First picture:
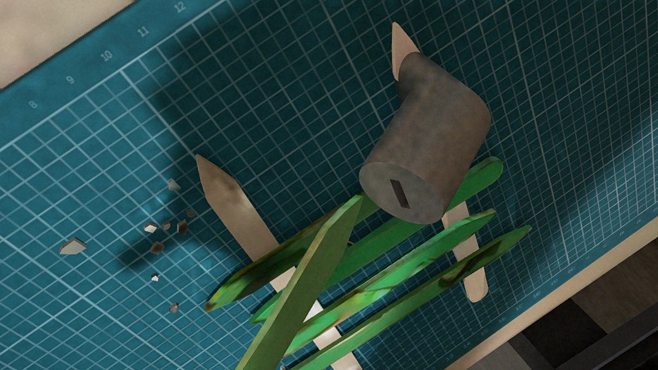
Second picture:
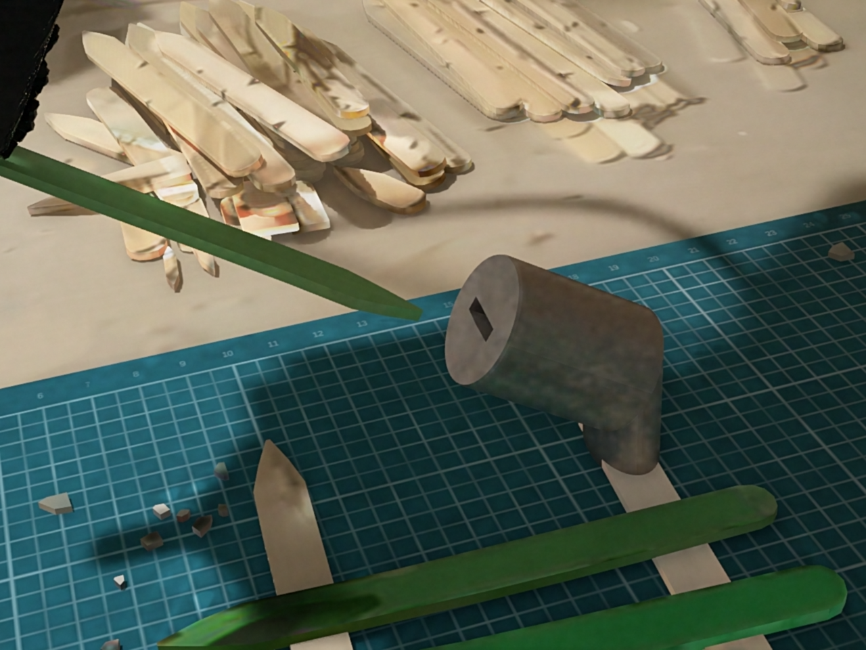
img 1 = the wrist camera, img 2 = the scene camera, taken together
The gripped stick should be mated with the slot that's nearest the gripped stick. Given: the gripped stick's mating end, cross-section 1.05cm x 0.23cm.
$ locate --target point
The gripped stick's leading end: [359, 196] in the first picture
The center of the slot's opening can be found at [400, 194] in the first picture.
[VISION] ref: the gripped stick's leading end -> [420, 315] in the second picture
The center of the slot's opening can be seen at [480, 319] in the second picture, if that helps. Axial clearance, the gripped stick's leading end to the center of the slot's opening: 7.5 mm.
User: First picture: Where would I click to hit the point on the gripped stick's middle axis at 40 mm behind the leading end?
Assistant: [274, 332]
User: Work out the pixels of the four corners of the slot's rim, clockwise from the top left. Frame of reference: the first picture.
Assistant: [389, 178], [399, 180], [410, 209], [400, 206]
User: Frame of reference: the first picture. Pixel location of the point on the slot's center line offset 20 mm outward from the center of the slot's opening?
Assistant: [363, 256]
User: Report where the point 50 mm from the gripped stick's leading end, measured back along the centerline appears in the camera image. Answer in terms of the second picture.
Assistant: [158, 217]
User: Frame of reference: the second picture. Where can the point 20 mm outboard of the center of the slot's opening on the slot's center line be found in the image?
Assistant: [381, 285]
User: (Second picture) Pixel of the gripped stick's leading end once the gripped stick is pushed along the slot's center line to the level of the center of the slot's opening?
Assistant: [456, 327]
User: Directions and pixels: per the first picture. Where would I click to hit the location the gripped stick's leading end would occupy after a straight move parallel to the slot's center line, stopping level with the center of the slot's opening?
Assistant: [373, 174]
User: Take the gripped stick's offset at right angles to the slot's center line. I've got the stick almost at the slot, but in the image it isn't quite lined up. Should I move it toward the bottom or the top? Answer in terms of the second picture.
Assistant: top
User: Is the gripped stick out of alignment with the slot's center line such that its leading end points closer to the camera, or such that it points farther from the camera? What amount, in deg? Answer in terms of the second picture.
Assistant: closer, 1 deg
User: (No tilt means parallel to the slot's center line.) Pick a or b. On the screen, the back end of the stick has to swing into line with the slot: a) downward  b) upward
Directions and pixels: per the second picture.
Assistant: a
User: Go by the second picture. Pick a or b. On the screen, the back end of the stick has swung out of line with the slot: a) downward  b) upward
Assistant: b
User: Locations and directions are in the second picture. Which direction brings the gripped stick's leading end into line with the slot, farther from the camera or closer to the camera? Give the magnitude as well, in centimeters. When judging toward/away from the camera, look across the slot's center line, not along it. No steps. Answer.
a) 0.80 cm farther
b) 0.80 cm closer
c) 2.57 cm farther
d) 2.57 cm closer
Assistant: b
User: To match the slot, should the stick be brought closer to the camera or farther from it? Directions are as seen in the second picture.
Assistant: Closer
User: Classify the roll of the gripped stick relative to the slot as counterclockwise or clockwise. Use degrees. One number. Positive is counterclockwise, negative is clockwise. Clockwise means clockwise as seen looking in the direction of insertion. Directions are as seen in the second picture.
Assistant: 0
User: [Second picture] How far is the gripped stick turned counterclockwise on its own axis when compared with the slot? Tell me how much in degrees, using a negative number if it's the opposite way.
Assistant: 0
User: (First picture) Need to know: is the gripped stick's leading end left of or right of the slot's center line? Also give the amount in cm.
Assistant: left, 0.83 cm
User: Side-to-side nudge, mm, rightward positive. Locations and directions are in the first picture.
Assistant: 8.3 mm
